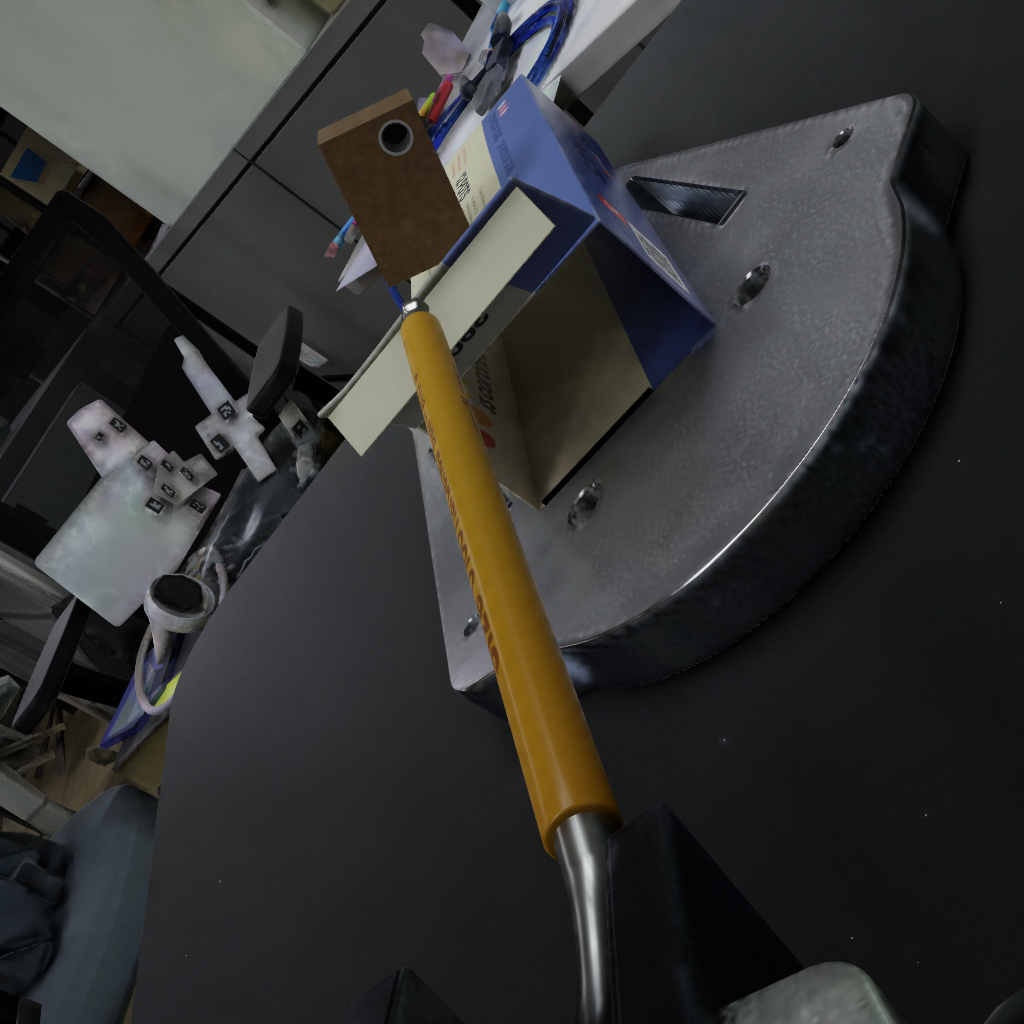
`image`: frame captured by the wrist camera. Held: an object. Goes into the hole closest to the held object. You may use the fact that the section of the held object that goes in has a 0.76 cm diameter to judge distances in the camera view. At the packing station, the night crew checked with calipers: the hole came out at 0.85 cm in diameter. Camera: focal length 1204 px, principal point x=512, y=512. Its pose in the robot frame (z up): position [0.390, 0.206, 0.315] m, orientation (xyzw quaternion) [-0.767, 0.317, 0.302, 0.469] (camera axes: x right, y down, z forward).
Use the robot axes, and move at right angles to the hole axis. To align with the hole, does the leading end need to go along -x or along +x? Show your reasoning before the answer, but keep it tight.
Move right ≈ 4.8 mm, along [0.64, -0.06, -0.77]
Move down in the image ≈ -9.9 mm, along [-0.77, 0.08, -0.64]
x: 4.8 × 0.64 + -9.9 × -0.77 = 10.7 mm
So: +x
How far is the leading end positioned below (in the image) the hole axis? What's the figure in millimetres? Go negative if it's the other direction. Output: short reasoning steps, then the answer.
Leading end at x=414, y=308, hole at x=395, y=137
Gap along the axis ≈ 143.2 mm
Pushed straight in, it lands at x=381, y=172
Its miss has a component of 34.4 px down in the image
Scale that way ≈ 3.47 px/mm
Offset = 34.4 / 3.47 = 9.9 mm
So: 9.9
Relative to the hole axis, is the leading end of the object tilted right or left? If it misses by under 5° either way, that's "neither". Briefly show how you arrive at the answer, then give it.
Leading end at x=414, y=308
50 mm back along its center line: x=449, y=418
If it were straight, that would be at x=436, y=400
The difference has a component of 12.8 px right
At about 6.4 px/mm, that's 12.8 / 6.4 = 2.0 mm
Its tail end leans asin(2.0 / 50) = 2° that way, so its leading end points left
So: neither
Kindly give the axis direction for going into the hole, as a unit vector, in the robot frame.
[0.10, 1.00, 0.00]
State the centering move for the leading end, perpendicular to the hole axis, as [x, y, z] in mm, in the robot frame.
[10.6, -1.1, 2.6]
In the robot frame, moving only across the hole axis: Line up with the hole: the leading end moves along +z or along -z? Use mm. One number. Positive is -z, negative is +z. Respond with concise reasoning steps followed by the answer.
Move right ≈ 4.8 mm, along [0.64, -0.06, -0.77]
Move down in the image ≈ -9.9 mm, along [-0.77, 0.08, -0.64]
z: 4.8 × -0.77 + -9.9 × -0.64 = 2.6 mm
So: -2.6
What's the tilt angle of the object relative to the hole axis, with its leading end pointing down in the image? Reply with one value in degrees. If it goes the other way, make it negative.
-4
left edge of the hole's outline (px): x=381, y=138
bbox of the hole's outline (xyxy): [381, 122, 410, 152]
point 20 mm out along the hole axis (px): x=399, y=149
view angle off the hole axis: 9°
